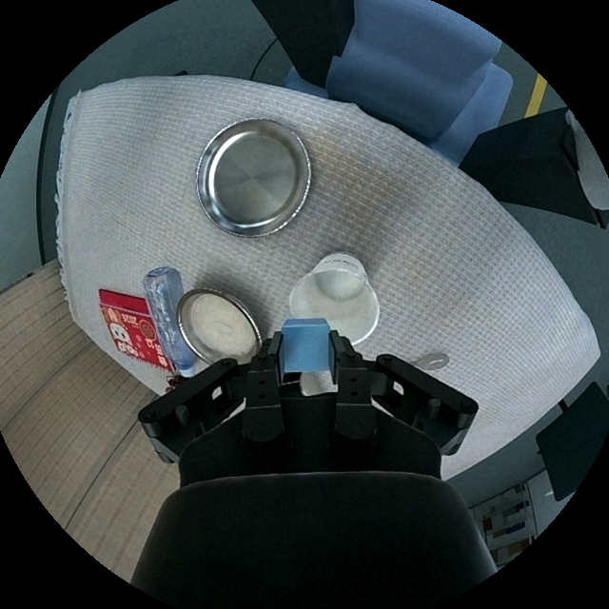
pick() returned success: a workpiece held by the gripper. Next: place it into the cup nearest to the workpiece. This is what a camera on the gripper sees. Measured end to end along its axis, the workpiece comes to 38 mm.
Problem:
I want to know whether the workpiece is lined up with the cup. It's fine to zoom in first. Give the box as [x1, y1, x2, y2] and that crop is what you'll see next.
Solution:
[200, 240, 410, 450]
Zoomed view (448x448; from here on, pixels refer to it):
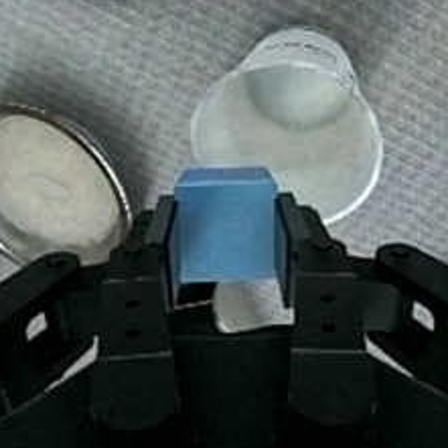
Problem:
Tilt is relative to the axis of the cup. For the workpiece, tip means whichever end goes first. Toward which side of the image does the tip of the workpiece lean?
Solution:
Left
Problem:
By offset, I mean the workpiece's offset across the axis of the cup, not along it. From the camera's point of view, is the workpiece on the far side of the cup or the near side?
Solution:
The far side
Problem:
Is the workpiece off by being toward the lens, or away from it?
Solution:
Away from the lens, 23 mm.
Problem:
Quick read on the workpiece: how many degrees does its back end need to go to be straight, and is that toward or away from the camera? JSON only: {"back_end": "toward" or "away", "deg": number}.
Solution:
{"back_end": "away", "deg": 25}
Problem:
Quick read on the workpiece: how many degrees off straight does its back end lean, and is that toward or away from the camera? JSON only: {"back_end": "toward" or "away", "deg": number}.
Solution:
{"back_end": "toward", "deg": 25}
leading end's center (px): (226, 207)
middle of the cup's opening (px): (284, 152)
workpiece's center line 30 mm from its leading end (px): (226, 227)
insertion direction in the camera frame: [0.20, -0.46, 0.87]
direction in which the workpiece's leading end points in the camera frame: [0.00, -0.08, 1.00]
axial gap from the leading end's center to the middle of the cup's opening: 14 mm
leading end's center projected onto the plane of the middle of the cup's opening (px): (232, 188)
